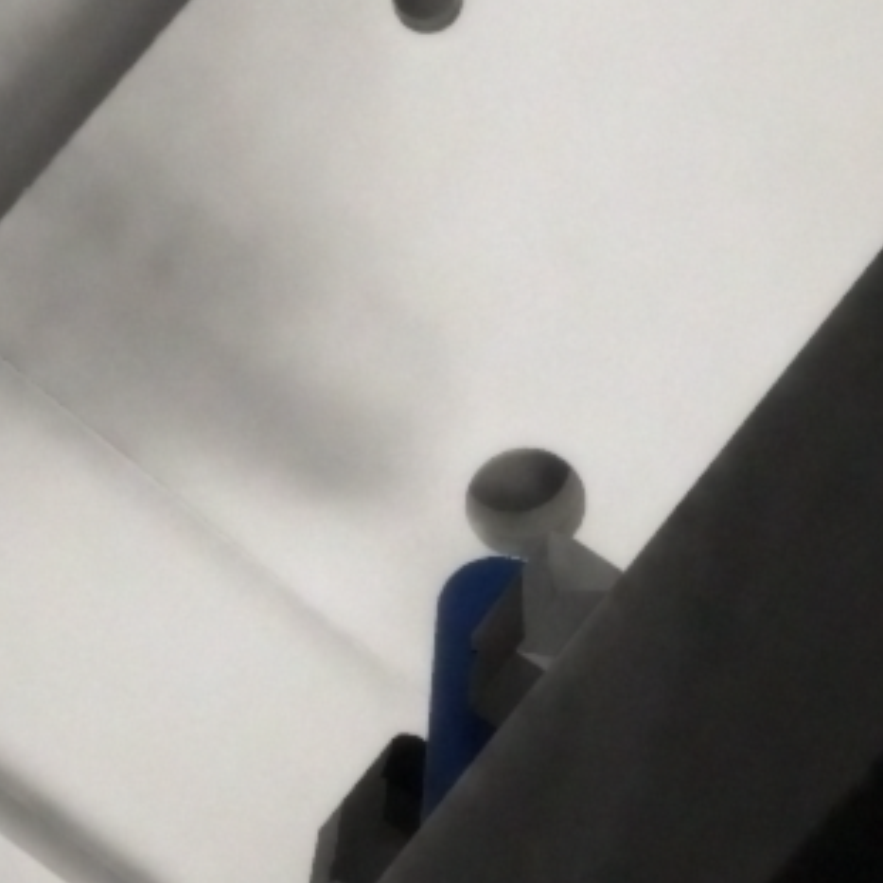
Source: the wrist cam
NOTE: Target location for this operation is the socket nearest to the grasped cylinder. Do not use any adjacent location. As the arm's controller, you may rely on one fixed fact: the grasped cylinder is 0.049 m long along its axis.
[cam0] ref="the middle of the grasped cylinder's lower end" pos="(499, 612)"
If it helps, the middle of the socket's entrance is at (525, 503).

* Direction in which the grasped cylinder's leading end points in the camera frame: [0.11, -0.18, 0.98]
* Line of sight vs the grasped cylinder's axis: 28.0°
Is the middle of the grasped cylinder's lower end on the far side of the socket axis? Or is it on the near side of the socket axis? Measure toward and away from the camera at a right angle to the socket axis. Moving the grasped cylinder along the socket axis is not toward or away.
Far side
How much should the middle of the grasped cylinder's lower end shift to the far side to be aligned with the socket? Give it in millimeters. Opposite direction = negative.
-3.1
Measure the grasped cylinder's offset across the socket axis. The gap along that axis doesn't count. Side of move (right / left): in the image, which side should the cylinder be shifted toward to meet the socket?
Right
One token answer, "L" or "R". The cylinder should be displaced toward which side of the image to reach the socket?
R
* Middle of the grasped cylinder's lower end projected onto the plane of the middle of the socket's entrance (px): (484, 531)
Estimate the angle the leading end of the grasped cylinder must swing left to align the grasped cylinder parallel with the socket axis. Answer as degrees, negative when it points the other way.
4.4
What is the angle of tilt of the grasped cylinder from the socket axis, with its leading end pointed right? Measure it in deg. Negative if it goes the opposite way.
4.4
